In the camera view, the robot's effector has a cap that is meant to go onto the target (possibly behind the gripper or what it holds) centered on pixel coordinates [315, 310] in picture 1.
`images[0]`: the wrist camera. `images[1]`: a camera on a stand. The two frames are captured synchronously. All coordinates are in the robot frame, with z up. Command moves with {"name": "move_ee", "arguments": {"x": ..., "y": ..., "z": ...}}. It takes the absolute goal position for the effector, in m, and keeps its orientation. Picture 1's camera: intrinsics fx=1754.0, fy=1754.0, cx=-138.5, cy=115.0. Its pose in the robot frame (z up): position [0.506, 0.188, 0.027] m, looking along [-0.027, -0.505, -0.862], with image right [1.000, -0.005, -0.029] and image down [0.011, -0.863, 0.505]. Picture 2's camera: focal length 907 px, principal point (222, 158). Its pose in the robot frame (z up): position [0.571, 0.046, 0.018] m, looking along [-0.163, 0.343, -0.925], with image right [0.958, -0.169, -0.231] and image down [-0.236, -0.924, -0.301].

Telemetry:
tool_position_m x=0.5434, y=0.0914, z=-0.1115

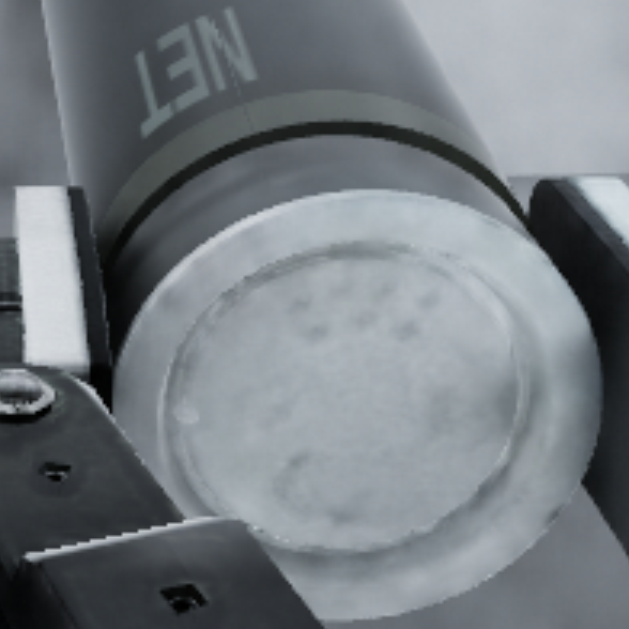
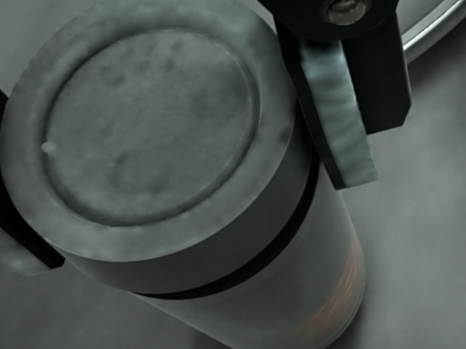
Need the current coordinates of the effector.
x=0.5434, y=0.0914, z=-0.1115

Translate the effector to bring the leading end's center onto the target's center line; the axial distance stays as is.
{"name": "move_ee", "arguments": {"x": 0.5438, "y": 0.0919, "z": -0.1115}}
